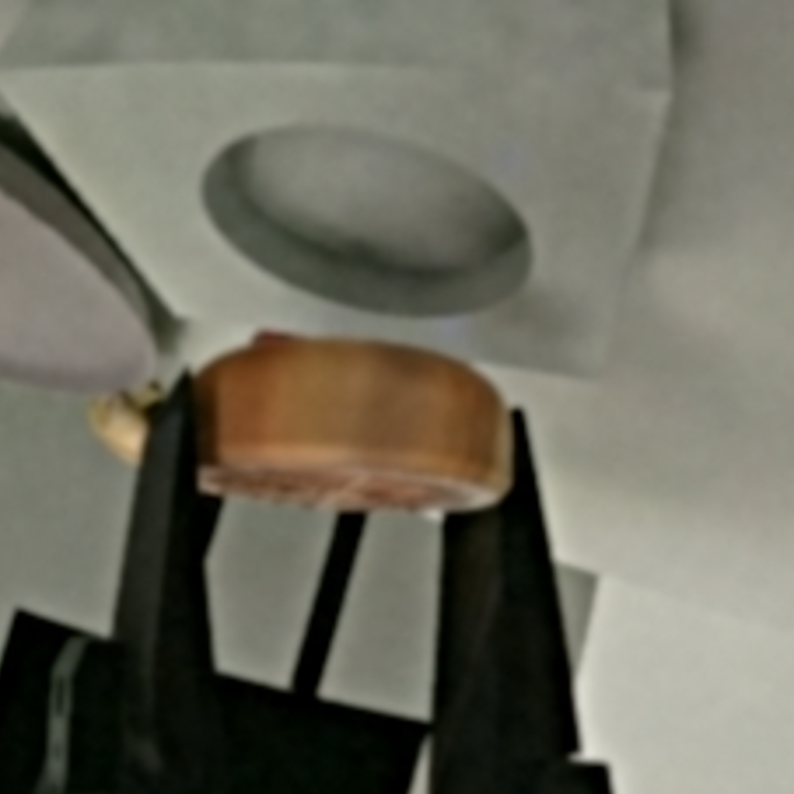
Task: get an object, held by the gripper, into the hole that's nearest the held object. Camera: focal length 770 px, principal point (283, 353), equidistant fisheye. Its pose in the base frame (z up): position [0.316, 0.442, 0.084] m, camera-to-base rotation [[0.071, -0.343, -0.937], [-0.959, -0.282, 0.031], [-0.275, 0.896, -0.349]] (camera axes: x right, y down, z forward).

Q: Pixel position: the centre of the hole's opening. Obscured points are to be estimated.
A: (363, 236)
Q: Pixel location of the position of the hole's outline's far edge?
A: (346, 307)
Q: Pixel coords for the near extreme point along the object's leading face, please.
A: (364, 330)
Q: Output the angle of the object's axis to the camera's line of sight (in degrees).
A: 74
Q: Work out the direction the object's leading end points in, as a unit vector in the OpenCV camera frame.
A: [0.08, -0.95, 0.30]
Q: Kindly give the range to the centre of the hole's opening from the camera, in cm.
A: 13.6 cm
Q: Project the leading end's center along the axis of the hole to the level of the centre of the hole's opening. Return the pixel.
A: (378, 261)
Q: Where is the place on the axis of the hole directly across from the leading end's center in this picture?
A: (330, 355)
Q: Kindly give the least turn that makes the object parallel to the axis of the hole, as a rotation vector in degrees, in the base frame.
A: [-12, 3, 0]
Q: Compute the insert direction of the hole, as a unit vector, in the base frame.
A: [0.00, 0.00, -1.00]
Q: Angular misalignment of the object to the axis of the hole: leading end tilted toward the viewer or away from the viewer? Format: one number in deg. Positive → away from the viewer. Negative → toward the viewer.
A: -3
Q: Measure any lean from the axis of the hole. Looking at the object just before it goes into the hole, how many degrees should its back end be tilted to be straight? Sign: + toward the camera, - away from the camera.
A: +3°
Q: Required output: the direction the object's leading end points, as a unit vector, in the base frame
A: [0.05, 0.20, -0.98]
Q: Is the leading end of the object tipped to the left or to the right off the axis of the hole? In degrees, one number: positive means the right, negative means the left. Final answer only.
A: -11
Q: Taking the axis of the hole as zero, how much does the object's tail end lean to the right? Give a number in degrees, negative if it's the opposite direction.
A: 11
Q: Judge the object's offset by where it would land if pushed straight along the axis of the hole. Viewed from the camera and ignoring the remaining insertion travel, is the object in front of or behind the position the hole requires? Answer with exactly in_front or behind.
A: behind
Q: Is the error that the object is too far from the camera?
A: Yes
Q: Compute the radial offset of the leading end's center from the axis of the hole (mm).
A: 8.1
